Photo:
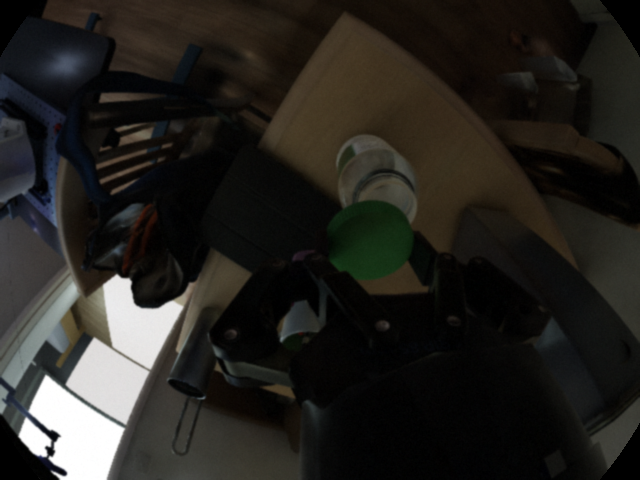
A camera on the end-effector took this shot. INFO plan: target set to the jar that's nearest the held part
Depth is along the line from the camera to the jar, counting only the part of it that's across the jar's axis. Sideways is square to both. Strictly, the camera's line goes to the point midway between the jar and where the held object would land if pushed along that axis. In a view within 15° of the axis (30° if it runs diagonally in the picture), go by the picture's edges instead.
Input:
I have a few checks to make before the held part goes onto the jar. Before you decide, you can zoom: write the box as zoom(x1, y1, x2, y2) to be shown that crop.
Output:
zoom(260, 160, 450, 350)
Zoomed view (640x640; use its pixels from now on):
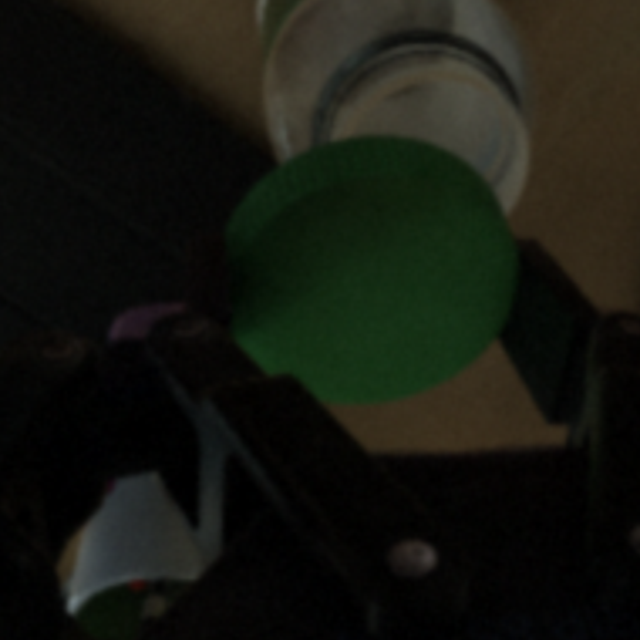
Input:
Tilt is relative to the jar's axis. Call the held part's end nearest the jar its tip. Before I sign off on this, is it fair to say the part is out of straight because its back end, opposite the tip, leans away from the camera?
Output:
Yes
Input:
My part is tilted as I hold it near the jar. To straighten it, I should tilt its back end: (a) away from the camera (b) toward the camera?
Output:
b
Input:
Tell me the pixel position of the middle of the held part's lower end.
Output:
(366,265)
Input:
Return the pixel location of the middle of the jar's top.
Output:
(435,169)
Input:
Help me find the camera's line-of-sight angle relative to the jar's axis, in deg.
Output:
28 degrees
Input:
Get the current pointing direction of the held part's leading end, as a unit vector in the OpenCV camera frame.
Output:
[0.01, -0.61, 0.79]
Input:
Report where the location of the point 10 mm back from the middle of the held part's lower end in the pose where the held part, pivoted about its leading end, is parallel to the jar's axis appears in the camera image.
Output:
(372,292)
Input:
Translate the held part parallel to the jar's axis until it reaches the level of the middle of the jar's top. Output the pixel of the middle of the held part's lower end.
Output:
(347,186)
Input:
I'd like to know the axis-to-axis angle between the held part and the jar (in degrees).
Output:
6 degrees
